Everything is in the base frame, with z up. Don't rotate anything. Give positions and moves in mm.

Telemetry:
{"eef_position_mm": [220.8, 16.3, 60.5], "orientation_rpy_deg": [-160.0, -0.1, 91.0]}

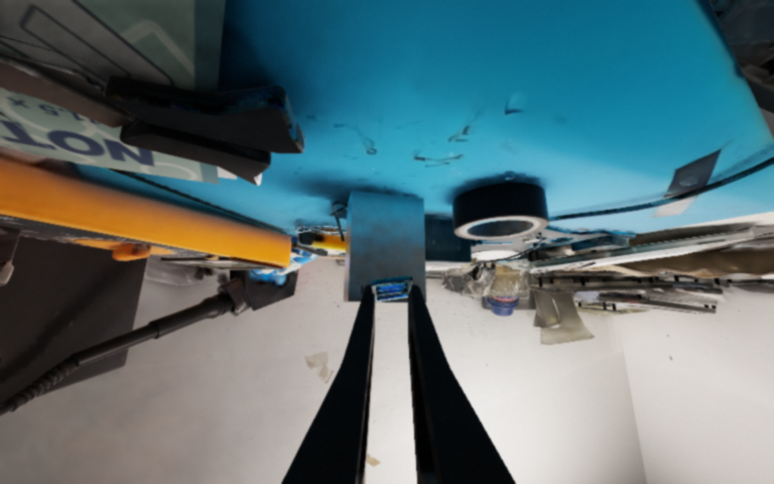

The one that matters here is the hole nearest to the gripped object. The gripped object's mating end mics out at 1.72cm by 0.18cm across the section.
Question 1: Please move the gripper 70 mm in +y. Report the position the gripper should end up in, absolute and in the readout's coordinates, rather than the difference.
[220.8, 86.3, 60.5]
